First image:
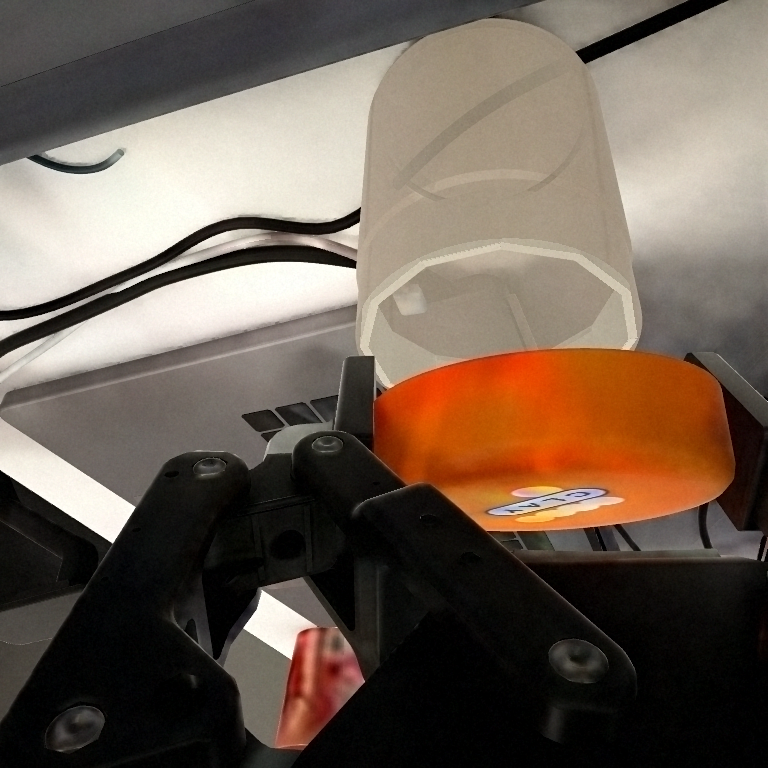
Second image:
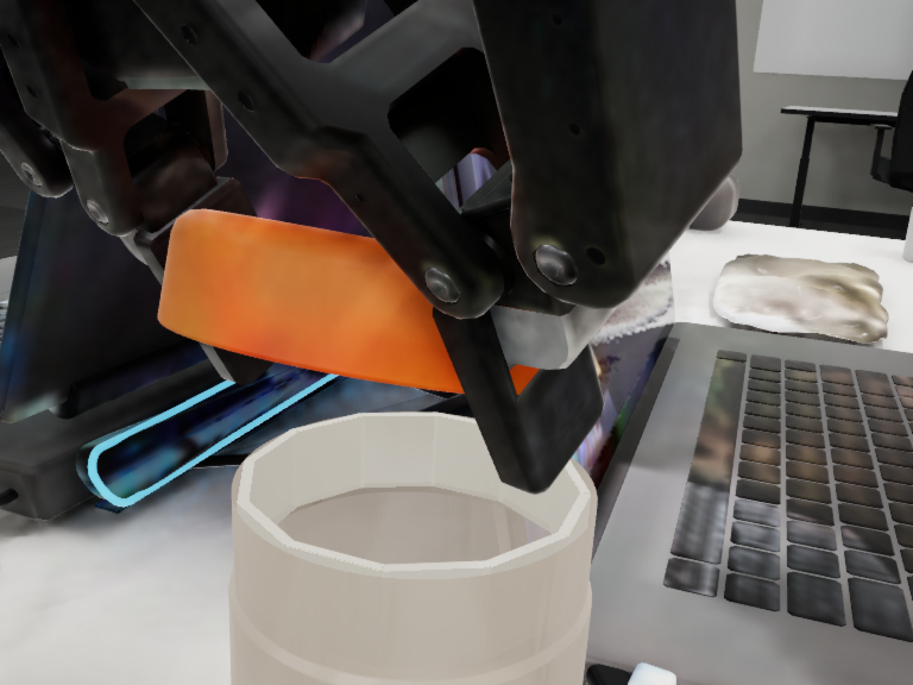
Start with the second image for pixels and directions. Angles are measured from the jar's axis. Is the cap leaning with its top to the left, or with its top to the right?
Top to the right

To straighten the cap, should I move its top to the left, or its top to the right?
Top to the left

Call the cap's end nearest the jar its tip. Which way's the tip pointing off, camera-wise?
Toward the camera.

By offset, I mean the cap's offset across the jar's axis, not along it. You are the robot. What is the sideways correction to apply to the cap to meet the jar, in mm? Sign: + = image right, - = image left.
+9.1 mm

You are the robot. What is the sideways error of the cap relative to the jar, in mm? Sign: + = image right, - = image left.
-9.1 mm

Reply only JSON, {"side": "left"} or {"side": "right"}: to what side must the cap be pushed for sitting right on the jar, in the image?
{"side": "right"}
